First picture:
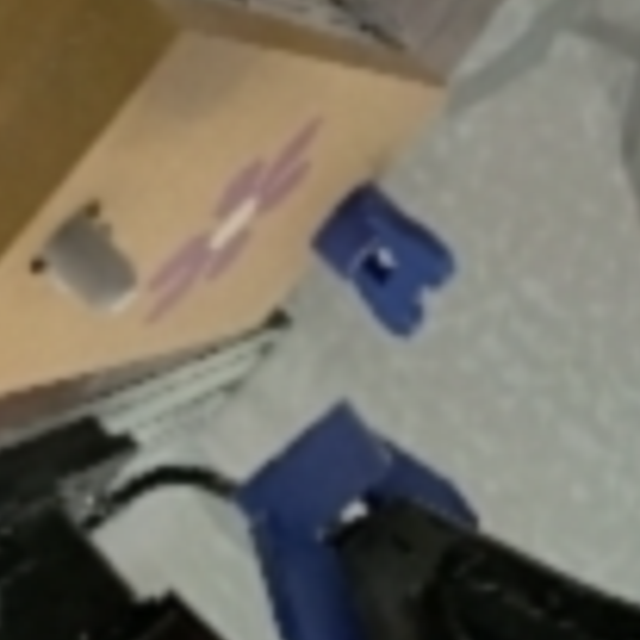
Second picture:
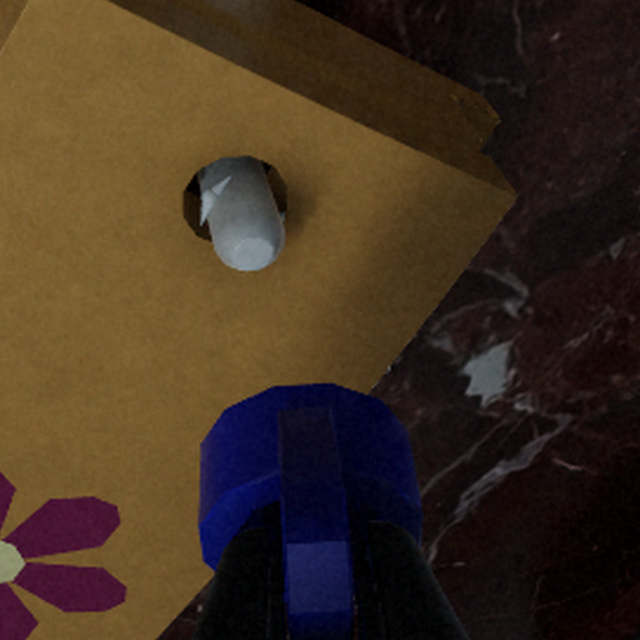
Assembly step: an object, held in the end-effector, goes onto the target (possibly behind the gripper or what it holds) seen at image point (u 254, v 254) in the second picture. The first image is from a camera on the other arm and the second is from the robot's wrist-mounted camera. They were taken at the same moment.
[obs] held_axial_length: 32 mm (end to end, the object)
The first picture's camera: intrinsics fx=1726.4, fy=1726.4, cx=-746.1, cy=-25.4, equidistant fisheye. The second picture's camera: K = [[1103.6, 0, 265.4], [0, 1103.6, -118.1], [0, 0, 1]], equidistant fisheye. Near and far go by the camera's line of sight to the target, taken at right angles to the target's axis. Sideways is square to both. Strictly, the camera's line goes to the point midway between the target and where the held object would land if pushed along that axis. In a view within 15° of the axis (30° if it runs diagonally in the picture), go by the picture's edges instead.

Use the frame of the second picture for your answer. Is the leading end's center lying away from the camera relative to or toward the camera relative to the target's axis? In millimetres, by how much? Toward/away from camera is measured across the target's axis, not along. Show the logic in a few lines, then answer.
The second picture: leading end at (305, 453), target at (254, 254)
The first picture: leading end at (286, 445), target at (125, 301)
Let g be the gap along the axis, d the offset away from the second picture's camera, and s the offset to the right in the second picture
s ≈ -0.8 mm
In the second picture it looks 21.9 mm out along the axis: 0.59 g + 0.81 d = 21.9
In the first picture it looks 31.9 mm out along the axis: 0.97 g + 0.11 d - 0.2 s = 31.9
Solving: g = 32.3 mm, d = 3.5 mm
Final answer: Away, 3.5 mm
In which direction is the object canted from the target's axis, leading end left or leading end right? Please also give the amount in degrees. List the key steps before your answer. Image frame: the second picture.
Leading end at (305, 453)
20 mm back along its center line: (316, 603)
If it were straight, that would be at (349, 599)
The difference has a component of 33.0 px left
At about 11.18 px/mm, that's 33.0 / 11.18 = 3.0 mm
Its rear end leans asin(3.0 / 20) = 9° that way, so its leading end points right
Final answer: Right, 9°
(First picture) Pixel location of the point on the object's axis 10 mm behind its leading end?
(326, 500)
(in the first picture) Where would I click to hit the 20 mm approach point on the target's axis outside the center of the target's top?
(215, 398)
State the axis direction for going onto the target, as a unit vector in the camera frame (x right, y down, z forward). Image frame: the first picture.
[-0.46, -0.61, 0.65]
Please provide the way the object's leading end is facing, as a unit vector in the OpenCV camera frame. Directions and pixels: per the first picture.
[-0.46, -0.71, 0.53]
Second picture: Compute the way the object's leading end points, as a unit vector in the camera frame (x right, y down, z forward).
[-0.02, -0.28, 0.96]
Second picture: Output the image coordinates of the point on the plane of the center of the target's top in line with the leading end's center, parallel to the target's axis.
(254, 278)
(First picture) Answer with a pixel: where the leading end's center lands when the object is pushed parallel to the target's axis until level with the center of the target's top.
(141, 290)
